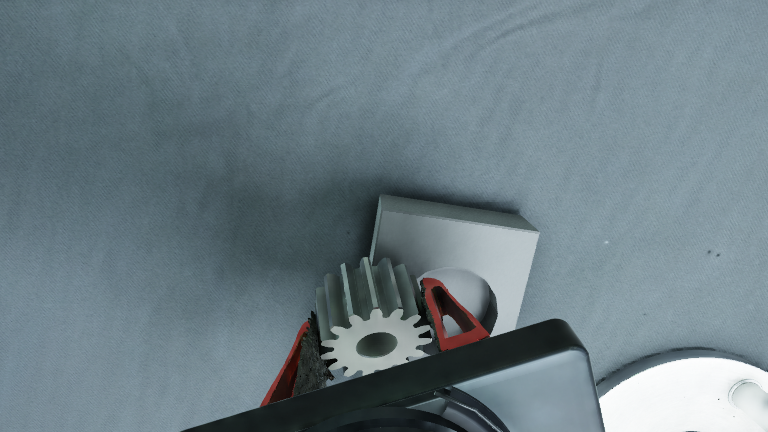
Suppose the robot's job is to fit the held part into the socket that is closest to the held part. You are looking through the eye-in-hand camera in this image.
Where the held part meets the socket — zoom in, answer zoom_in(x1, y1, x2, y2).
zoom_in(130, 22, 540, 432)
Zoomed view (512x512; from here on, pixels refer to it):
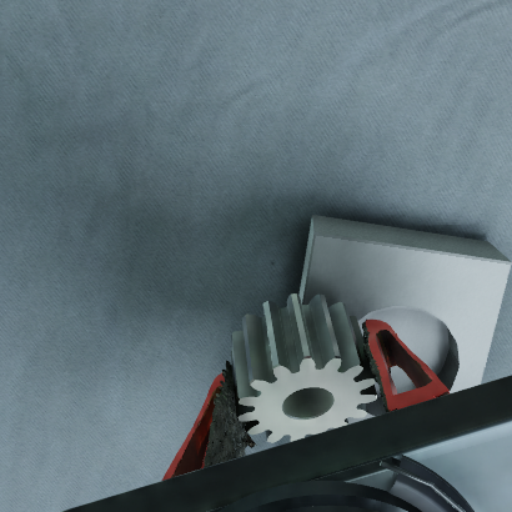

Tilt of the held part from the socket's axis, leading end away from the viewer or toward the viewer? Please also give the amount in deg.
toward, 25.7 degrees

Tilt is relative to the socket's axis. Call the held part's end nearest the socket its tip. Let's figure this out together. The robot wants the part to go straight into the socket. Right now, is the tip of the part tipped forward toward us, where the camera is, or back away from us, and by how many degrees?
Forward toward us, 25.7 degrees.

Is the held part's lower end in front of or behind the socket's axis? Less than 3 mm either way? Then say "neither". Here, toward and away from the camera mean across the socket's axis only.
in front

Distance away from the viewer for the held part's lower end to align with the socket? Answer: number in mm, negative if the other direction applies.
20.9

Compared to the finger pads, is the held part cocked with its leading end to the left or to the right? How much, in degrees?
right, 0.1 degrees

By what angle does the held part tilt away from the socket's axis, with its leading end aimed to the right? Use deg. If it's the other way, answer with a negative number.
-4.4

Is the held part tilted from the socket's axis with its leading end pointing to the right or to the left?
left

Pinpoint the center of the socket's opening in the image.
[397, 364]

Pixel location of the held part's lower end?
[295, 339]

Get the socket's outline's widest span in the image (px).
124 px

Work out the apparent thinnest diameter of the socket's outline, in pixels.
112 px

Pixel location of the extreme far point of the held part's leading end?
[303, 378]

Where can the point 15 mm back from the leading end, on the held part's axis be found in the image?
[302, 376]

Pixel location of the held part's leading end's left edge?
[231, 354]

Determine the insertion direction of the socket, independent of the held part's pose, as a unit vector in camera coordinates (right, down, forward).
[-0.03, -0.26, 0.96]

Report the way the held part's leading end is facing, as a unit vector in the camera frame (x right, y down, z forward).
[-0.18, -0.63, 0.75]

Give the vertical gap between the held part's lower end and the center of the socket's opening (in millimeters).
11.3 mm

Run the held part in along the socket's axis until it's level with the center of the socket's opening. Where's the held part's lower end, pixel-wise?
[295, 325]
